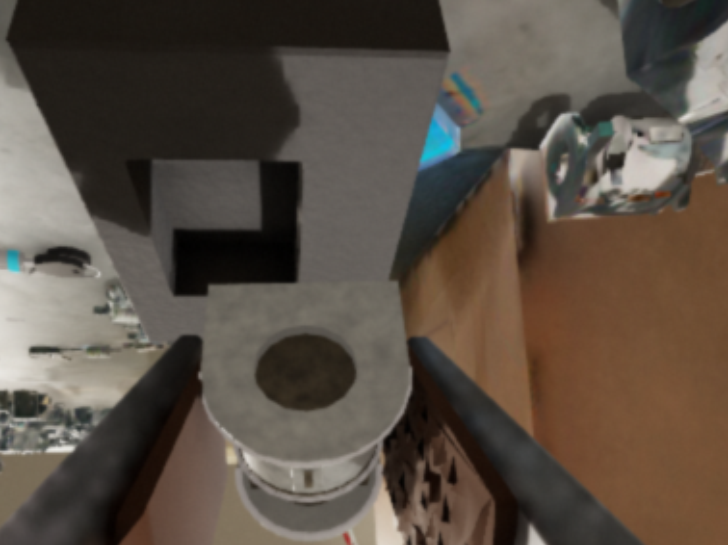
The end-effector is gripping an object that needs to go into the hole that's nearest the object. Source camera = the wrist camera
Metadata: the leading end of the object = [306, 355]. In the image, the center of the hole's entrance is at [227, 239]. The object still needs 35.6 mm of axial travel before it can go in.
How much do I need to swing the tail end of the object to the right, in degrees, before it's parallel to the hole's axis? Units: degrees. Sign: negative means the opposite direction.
+1.4
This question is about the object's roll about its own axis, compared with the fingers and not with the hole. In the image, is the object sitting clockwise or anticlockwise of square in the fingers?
anticlockwise
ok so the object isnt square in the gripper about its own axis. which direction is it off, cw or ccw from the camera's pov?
ccw
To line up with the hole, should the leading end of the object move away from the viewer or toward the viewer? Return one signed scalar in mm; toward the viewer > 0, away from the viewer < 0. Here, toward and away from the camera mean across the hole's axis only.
-10
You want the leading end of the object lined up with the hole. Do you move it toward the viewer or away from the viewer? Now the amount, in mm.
away, 10 mm
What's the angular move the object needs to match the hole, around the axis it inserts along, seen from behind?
2.7 degrees clockwise
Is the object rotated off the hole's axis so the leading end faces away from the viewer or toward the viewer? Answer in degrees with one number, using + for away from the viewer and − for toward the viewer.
+5.5
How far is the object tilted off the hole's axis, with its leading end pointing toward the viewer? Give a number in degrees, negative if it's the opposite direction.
-5.5
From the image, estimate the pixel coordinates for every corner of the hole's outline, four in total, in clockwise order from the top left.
[124, 159], [303, 161], [299, 295], [171, 296]
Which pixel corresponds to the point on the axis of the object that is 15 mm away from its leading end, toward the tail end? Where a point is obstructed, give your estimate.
[307, 429]
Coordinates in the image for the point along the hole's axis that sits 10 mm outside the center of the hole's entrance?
[226, 275]
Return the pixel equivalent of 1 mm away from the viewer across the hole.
3.3
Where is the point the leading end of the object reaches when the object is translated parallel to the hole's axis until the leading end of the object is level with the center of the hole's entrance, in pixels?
[299, 206]
